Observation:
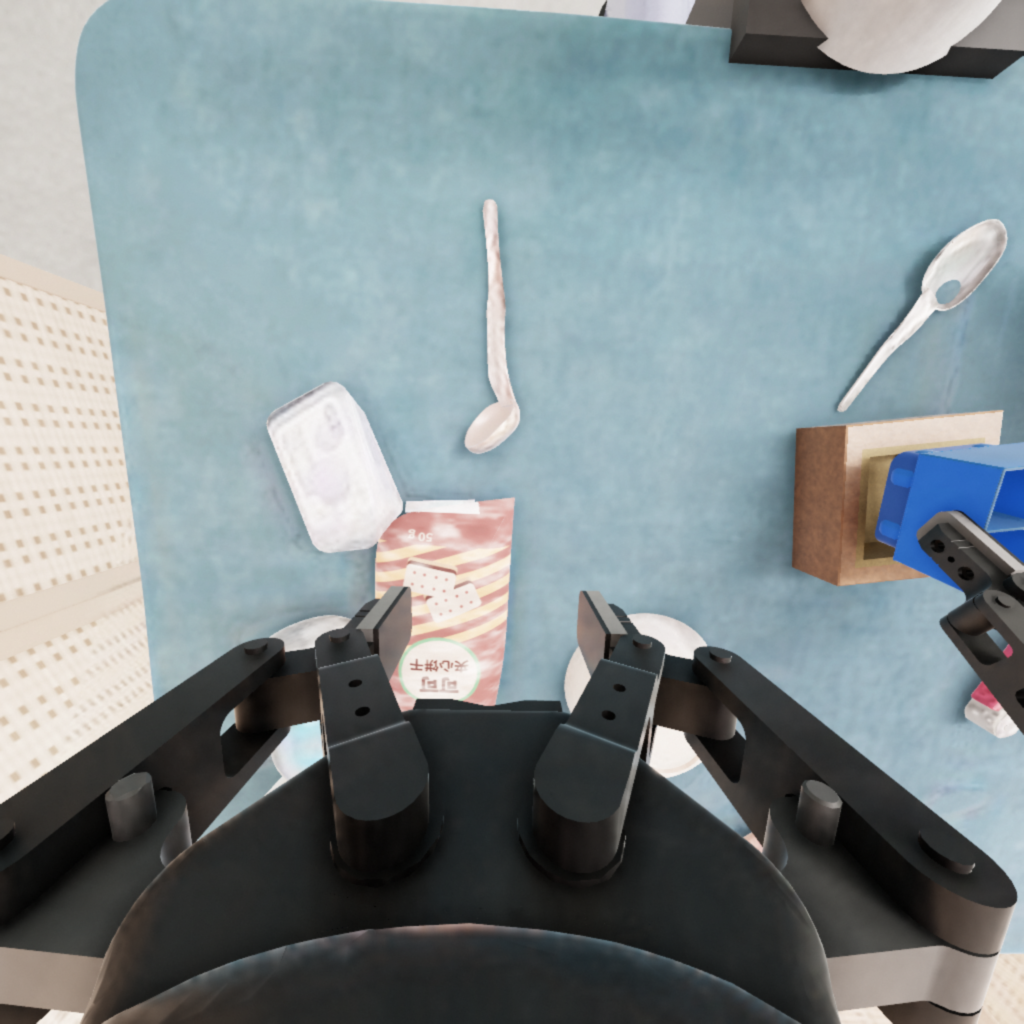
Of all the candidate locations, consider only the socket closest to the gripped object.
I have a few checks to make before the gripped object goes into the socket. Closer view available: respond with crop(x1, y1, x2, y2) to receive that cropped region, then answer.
crop(754, 370, 1024, 640)
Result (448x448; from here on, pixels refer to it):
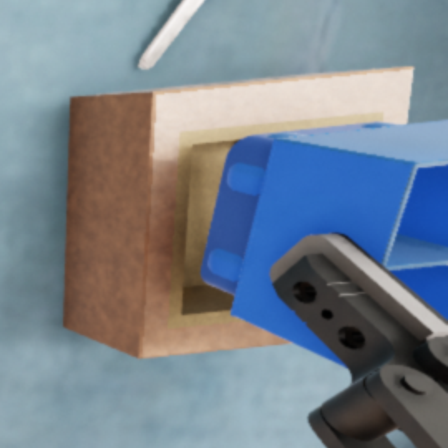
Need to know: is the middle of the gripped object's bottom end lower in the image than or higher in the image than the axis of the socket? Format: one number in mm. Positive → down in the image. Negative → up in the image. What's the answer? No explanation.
-7
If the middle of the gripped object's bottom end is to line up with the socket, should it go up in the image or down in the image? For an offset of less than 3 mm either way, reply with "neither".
Down
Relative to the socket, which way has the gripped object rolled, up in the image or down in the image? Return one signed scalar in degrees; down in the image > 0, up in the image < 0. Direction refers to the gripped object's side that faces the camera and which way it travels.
1
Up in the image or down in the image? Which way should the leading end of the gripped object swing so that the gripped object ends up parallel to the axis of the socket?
Down
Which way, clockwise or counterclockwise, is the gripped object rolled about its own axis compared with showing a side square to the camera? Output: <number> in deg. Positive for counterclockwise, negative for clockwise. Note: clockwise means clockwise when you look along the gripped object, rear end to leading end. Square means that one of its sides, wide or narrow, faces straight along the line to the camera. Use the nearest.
20
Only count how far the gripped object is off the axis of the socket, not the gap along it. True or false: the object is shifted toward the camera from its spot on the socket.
True
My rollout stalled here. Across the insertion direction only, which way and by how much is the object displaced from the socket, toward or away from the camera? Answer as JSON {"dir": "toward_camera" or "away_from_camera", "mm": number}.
{"dir": "toward_camera", "mm": 10}
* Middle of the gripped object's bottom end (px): [291, 206]
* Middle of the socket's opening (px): [273, 223]
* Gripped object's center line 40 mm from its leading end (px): [430, 244]
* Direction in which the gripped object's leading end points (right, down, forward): [-0.02, -0.33, 0.94]
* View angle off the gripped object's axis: 51°
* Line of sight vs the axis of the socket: 49°
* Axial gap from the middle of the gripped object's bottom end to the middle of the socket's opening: 13 mm
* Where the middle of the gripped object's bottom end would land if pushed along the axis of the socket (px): [254, 202]
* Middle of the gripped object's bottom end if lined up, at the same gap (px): [310, 228]
